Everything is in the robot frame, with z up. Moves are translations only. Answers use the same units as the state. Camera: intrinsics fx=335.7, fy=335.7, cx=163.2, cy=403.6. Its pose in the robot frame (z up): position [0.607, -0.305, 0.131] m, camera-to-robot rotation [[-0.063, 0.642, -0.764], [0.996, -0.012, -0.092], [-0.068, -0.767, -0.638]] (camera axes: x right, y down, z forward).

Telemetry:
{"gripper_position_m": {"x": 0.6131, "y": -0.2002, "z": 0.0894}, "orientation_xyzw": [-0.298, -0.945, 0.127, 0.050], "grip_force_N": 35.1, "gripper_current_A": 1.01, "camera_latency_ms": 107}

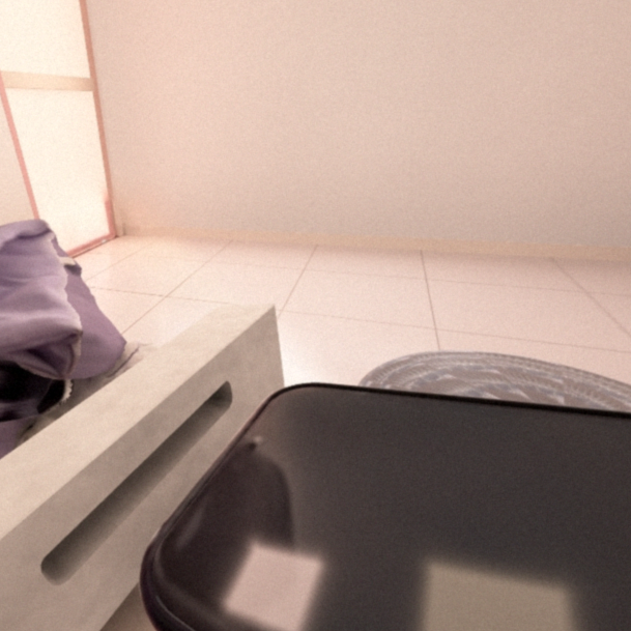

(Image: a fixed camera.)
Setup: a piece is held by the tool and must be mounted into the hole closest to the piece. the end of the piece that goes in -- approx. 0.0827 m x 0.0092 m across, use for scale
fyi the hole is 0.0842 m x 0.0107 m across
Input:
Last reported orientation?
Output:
[-0.298, -0.945, 0.127, 0.050]
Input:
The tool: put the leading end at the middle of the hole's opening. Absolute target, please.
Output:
{"x": 0.6078, "y": -0.2165, "z": 0.0840}
